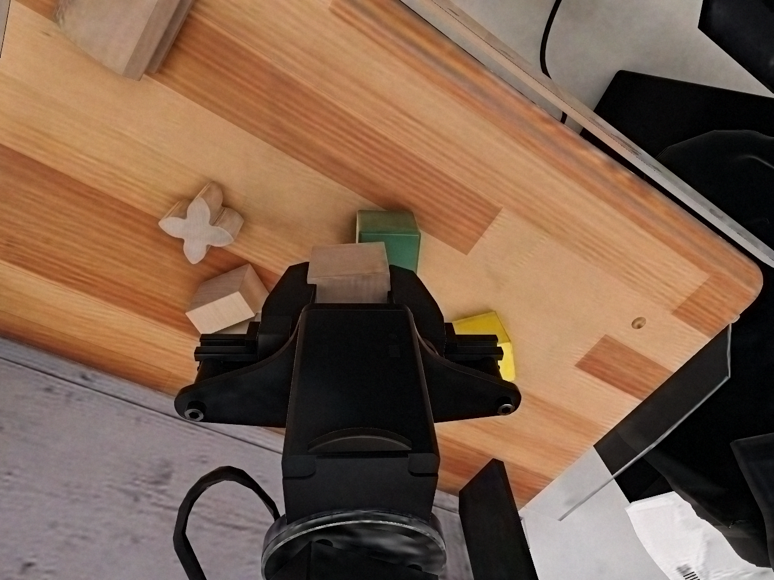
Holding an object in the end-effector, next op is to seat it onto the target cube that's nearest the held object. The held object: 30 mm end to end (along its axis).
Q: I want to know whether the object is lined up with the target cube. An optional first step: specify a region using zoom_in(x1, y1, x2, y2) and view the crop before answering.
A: zoom_in(240, 110, 490, 360)
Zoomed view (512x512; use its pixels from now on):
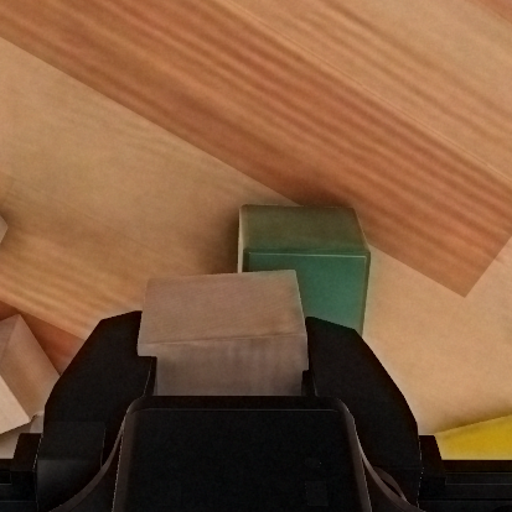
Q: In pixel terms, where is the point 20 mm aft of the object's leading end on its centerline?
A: (227, 383)
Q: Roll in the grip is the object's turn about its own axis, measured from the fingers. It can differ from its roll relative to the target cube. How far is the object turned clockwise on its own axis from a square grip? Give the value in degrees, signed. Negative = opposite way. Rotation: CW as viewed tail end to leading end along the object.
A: -5
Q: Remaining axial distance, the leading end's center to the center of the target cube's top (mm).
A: 17.9 mm
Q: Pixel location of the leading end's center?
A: (226, 336)
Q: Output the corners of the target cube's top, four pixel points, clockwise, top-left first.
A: (243, 247), (372, 252), (360, 365), (238, 363)
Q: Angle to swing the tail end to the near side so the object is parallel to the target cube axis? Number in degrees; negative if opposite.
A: -1
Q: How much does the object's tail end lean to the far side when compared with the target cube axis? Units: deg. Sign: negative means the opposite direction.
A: -1
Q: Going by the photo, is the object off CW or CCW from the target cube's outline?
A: It's off 6° CCW.
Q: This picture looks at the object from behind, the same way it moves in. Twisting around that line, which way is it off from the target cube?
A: Counterclockwise.
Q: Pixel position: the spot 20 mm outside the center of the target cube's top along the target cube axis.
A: (311, 352)
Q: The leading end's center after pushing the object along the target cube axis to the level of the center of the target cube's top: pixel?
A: (225, 298)
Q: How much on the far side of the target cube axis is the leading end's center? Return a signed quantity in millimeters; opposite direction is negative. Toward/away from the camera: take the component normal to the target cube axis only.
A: -4.7
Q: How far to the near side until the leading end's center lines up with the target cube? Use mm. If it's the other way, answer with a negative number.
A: -4.7
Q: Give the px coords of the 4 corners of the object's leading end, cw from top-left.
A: (147, 276), (295, 267), (300, 391), (162, 400)
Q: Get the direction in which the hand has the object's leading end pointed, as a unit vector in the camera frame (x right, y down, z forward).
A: [-0.08, -0.48, 0.87]
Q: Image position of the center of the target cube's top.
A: (303, 309)
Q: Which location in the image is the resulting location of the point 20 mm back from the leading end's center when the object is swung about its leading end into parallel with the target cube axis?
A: (227, 385)
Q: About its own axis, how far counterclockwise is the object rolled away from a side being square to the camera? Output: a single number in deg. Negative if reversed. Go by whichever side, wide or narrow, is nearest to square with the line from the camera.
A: 3
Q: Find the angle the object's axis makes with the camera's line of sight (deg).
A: 27°
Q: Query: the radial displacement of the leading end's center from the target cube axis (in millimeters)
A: 17.9 mm
